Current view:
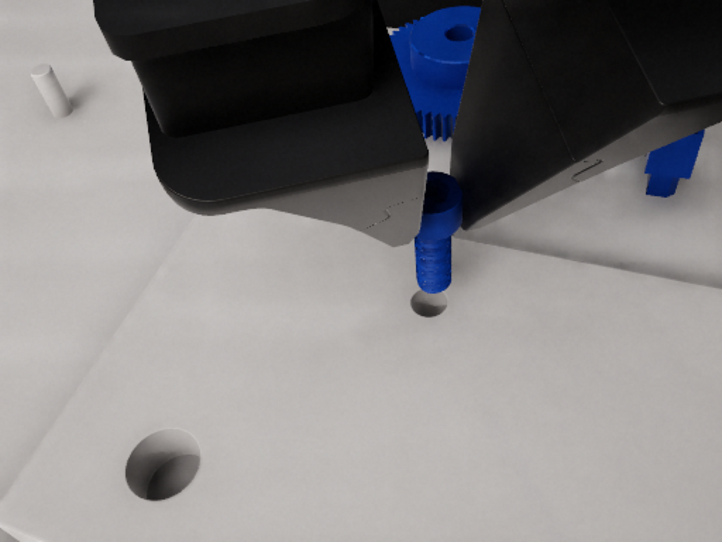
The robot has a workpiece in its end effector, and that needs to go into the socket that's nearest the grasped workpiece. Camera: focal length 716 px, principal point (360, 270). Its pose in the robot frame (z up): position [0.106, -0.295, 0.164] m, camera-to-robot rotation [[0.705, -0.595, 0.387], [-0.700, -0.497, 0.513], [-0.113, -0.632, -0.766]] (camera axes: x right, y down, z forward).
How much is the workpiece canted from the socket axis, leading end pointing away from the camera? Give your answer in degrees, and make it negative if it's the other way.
0
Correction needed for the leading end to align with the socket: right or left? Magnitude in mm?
1 mm left
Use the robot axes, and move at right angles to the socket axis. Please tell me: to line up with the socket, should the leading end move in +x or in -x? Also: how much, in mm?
2 mm +x
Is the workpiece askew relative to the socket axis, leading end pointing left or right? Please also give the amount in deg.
1° left
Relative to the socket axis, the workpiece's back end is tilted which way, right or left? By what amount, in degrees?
1° right
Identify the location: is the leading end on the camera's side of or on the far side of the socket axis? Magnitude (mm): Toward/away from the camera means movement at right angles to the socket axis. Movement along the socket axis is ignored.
4 mm to the camera's side
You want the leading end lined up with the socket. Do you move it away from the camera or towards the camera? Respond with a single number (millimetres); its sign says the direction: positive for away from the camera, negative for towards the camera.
4
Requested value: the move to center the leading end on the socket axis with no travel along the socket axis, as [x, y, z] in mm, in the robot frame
[1.9, 4.0, 0.0]
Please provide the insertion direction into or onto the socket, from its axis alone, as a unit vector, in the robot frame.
[0.00, 0.00, -1.00]
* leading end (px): (433, 279)
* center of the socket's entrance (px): (429, 301)
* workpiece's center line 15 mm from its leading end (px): (432, 236)
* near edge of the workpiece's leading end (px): (434, 293)
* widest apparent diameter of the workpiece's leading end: 35 px
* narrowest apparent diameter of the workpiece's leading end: 27 px
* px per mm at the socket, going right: 4.0
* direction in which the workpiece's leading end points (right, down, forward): [0.09, 0.64, 0.77]
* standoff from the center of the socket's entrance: 14 mm
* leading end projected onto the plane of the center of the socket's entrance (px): (435, 315)
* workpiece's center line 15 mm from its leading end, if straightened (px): (431, 236)
